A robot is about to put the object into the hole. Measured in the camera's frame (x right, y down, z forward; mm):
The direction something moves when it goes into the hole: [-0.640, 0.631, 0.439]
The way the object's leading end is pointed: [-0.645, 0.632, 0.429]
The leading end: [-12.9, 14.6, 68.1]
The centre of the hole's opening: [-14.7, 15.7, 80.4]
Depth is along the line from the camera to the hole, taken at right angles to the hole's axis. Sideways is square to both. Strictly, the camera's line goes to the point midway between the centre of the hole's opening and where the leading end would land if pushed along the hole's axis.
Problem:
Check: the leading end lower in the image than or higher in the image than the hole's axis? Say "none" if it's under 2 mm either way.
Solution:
none
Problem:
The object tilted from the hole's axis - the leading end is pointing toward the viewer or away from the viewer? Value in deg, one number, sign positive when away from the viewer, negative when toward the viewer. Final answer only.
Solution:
-1
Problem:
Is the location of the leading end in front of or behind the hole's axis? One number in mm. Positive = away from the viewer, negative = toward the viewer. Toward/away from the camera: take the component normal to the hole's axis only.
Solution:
-10
